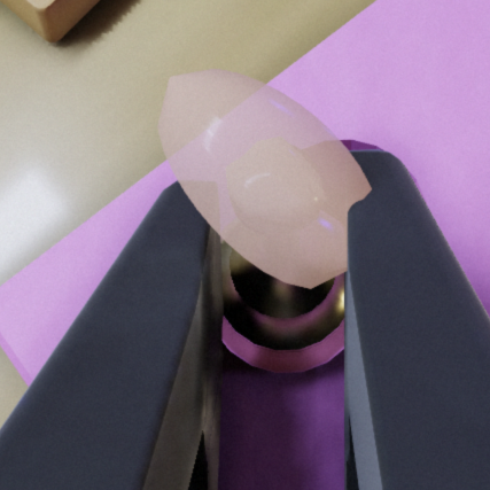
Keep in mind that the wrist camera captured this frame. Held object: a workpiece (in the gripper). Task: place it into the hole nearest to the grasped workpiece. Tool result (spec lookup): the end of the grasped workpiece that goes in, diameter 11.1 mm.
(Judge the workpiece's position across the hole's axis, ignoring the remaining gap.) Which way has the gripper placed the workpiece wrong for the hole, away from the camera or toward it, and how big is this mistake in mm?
Toward the camera, 4.8 mm.
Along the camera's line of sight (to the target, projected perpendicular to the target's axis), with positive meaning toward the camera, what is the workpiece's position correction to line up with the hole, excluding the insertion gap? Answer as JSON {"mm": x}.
{"mm": -4.8}
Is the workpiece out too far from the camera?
No
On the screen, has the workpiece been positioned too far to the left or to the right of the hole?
It has been positioned too far to the left.
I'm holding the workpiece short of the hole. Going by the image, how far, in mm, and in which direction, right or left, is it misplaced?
4.3 mm, left
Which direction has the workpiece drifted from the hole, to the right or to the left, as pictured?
It has drifted to the left.
